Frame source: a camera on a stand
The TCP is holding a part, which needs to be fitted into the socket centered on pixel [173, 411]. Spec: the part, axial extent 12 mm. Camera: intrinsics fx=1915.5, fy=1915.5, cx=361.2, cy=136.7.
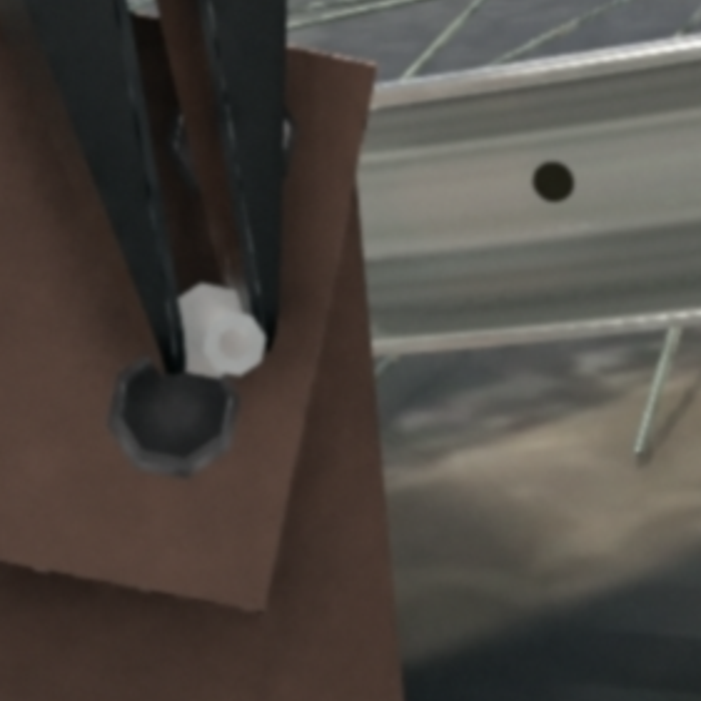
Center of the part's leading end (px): (205, 328)
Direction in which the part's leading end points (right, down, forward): [-0.22, 0.03, 0.98]
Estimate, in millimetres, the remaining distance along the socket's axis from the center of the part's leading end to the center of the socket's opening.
Unclear from nearly end-on: about 10 to 26 mm. A look from the side would help.
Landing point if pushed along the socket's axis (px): (202, 312)
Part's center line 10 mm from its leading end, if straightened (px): (207, 338)
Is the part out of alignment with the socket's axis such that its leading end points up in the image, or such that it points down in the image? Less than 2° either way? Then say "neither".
neither
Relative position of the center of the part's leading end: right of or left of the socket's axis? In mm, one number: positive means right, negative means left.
2.2
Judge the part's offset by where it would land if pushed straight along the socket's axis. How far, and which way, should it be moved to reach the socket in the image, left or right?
2.2 mm left
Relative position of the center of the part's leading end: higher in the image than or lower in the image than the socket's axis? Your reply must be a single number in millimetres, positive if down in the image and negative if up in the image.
-7.6
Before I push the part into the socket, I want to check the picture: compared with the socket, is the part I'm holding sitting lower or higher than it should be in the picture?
higher
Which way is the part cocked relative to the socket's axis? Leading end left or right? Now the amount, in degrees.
7° left
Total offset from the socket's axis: 7.9 mm
